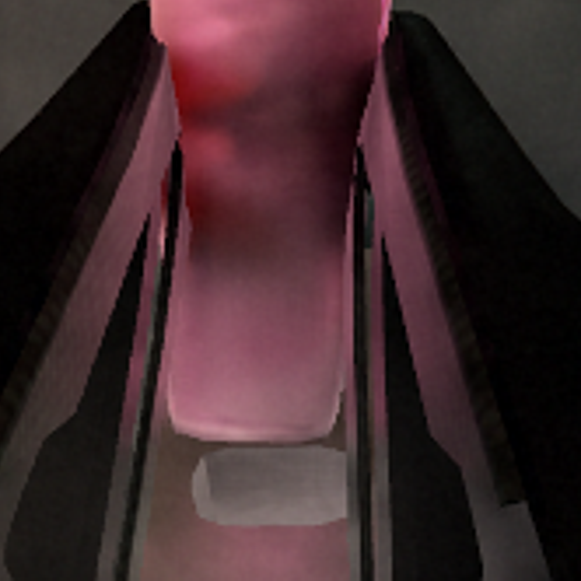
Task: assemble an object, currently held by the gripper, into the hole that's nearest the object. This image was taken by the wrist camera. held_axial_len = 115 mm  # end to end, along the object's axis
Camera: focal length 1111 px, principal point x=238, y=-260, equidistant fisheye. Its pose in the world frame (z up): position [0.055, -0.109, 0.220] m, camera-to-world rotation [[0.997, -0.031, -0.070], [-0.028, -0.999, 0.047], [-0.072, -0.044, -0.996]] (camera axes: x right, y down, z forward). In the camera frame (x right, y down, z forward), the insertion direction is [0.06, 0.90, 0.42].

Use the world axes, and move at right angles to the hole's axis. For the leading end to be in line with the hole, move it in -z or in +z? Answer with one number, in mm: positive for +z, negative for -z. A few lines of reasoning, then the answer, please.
Move right ≈ 1.7 mm, along [0.99, 0.05, -0.10]
Move away from the camera ≈ -2.6 mm, along [-0.11, 0.46, -0.88]
z: 1.7 × -0.1 + -2.6 × -0.88 = 2.1 mm
Answer: 2.1
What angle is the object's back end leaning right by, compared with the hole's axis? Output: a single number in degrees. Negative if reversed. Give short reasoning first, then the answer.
Leading end at x=253, y=408
50 mm back along its center line: x=263, y=127
If it were straight, that would be at x=226, y=134
The difference has a component of 37.4 px right
At about 10.83 px/mm, that's 37.4 / 10.83 = 3.5 mm
Its back end leans asin(3.5 / 50) = 4° that way, so its leading end points left
Answer: 4
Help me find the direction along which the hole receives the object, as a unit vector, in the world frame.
[0.00, -0.89, -0.46]
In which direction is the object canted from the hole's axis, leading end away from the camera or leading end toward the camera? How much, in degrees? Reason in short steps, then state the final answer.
If it were straight, the object would be seen about 31° from end-on
It's seen about 32° from end-on
Its back end leans 32 - 31 = 1° away from the camera, so its leading end points toward the camera
Answer: 1 degree toward
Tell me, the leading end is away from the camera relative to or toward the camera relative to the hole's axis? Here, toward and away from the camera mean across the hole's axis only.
away
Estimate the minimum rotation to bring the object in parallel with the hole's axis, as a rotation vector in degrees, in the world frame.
[1, -2, 3]
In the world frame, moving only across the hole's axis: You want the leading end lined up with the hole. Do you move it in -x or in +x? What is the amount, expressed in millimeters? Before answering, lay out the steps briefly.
Move right ≈ 1.7 mm, along [0.99, 0.05, -0.10]
Move away from the camera ≈ -2.6 mm, along [-0.11, 0.46, -0.88]
x: 1.7 × 0.99 + -2.6 × -0.11 = 2.0 mm
Answer: 2.0 mm +x
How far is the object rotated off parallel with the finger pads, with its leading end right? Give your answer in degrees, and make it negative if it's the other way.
0
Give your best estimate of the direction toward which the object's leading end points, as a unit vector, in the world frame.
[-0.07, -0.89, -0.45]
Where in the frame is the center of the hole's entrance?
x=274, y=485
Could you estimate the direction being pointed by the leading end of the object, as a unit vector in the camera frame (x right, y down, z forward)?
[-0.01, 0.91, 0.41]
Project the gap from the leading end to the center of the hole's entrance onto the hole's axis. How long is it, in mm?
17.7 mm
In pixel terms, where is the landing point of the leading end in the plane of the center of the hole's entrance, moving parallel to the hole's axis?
x=259, y=470
